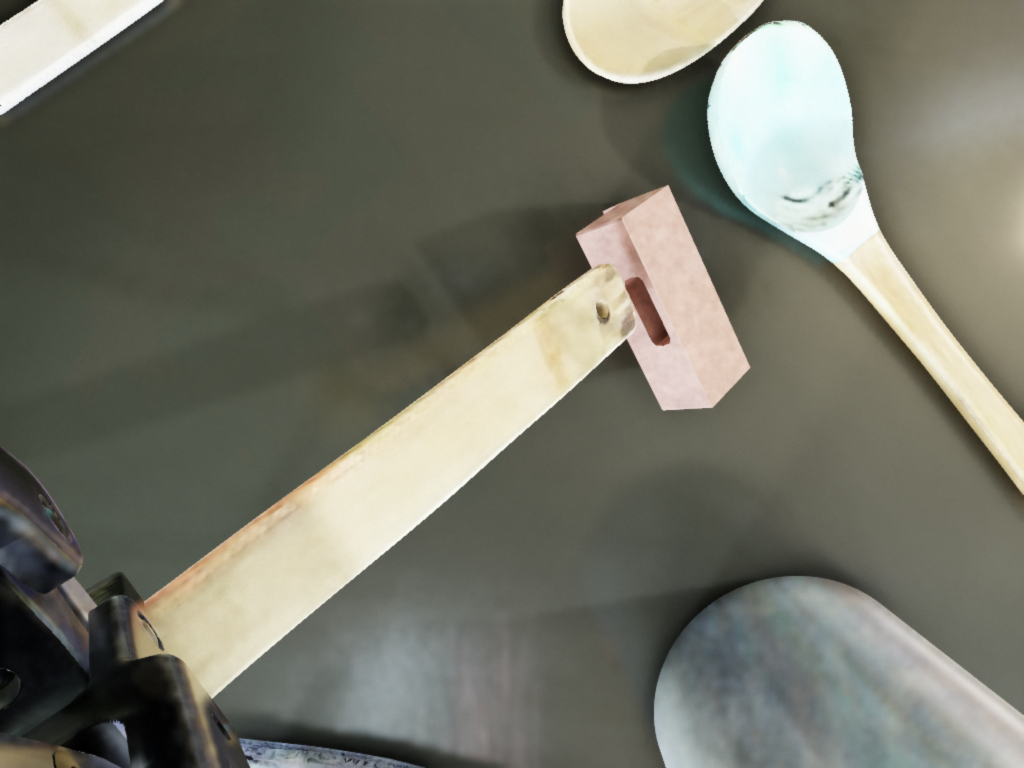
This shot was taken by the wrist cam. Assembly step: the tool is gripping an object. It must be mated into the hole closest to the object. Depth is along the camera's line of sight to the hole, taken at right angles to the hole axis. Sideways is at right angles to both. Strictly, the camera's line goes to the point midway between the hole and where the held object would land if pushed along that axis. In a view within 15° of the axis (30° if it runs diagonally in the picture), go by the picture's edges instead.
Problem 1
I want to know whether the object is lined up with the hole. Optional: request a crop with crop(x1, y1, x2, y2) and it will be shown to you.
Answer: crop(420, 110, 810, 500)
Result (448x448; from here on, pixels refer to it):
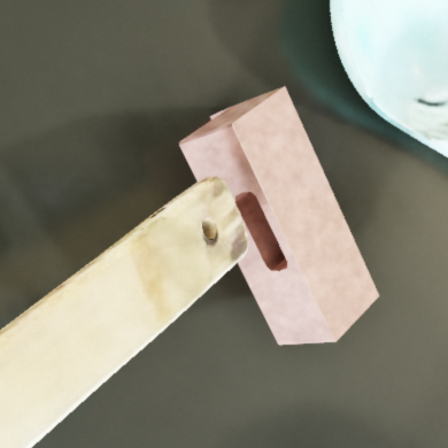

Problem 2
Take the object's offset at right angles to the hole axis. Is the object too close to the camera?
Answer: Yes.

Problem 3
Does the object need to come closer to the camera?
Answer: No.

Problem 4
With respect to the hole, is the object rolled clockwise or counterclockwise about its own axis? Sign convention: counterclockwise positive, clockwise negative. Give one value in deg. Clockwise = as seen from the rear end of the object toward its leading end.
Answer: -3

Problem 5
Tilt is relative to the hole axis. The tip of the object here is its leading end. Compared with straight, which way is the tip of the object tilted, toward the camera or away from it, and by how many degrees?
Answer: Away from the camera, 10°

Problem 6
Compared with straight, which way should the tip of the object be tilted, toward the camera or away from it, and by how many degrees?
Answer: Toward the camera, 10°

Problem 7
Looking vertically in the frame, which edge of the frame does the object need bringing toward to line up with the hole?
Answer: The bottom edge
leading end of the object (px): (231, 211)
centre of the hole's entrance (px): (261, 232)
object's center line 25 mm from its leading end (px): (186, 247)
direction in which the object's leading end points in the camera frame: [0.58, -0.47, 0.67]
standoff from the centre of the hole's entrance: 9.2 mm
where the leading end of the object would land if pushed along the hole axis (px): (250, 196)
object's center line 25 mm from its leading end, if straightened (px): (177, 254)
